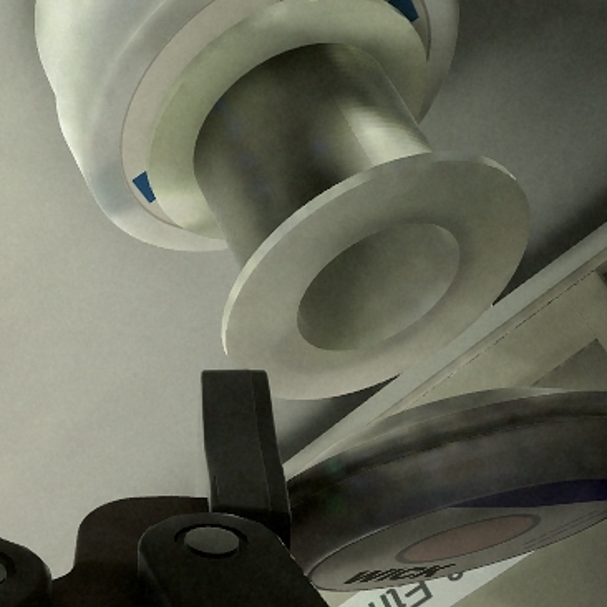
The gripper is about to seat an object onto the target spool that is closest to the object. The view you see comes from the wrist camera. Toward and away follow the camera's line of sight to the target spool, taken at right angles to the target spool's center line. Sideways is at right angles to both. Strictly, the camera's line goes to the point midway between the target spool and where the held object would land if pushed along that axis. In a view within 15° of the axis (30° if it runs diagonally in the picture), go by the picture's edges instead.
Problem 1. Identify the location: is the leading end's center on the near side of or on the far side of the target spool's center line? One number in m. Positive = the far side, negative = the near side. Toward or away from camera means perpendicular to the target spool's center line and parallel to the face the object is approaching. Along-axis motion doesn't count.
-0.019
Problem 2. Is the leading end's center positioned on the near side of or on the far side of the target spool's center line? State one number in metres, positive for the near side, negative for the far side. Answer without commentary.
0.019
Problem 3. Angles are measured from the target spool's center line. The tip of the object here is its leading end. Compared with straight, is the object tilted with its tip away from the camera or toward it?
It's tilted with its tip toward the camera.
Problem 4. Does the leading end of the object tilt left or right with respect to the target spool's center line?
right
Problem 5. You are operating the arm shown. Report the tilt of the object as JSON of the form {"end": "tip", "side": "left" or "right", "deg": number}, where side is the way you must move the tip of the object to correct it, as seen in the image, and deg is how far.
{"end": "tip", "side": "left", "deg": 11}
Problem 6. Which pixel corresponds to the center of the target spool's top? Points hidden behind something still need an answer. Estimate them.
(380, 290)
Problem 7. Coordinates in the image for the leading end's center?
(434, 438)
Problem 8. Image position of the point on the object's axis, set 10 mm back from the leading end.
(463, 527)
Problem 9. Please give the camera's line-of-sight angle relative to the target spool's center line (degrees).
57
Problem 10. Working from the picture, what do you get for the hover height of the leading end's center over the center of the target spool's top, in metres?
0.032
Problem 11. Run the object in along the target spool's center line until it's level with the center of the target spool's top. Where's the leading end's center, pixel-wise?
(316, 228)
